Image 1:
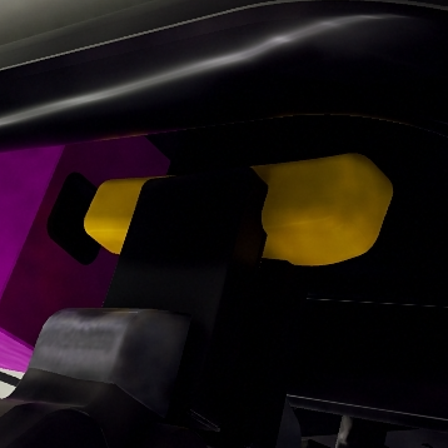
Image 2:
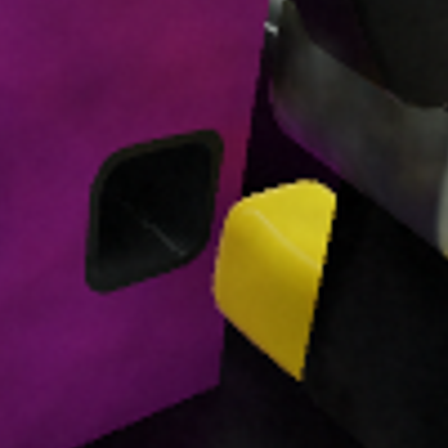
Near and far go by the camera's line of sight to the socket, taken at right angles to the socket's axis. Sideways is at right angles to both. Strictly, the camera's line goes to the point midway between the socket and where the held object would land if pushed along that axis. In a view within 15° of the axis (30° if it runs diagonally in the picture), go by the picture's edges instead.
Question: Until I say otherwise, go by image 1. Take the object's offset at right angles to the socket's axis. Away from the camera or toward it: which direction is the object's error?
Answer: Toward the camera.

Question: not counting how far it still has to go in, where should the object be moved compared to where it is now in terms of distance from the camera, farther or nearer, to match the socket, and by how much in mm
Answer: farther, 4.2 mm
